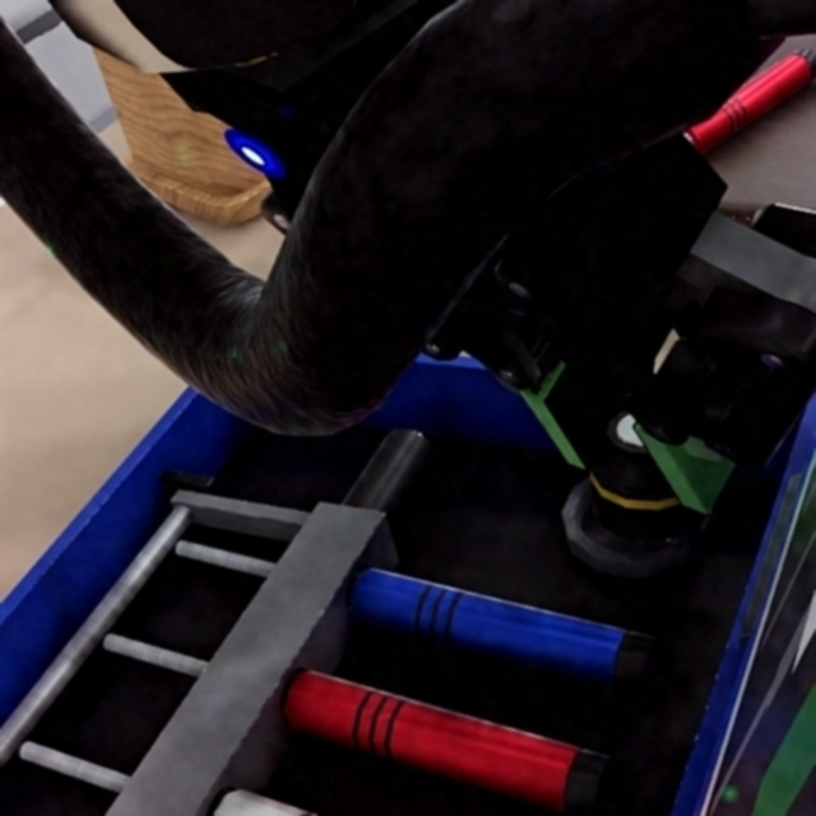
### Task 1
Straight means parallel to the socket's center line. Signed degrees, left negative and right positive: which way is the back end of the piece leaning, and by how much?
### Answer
+3.9°

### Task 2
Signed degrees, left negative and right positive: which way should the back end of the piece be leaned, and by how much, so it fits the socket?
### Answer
-3.9°

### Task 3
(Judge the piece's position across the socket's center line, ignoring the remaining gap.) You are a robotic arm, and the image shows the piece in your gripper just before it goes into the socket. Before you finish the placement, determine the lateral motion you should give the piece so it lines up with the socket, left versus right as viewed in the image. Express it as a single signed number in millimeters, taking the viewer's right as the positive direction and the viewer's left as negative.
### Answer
-3.6 mm

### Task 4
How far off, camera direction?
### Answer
6.0 mm too close to the camera.

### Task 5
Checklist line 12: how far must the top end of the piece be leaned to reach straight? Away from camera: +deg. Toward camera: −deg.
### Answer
-4.3°

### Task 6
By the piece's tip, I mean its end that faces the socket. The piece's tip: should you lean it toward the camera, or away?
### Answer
away
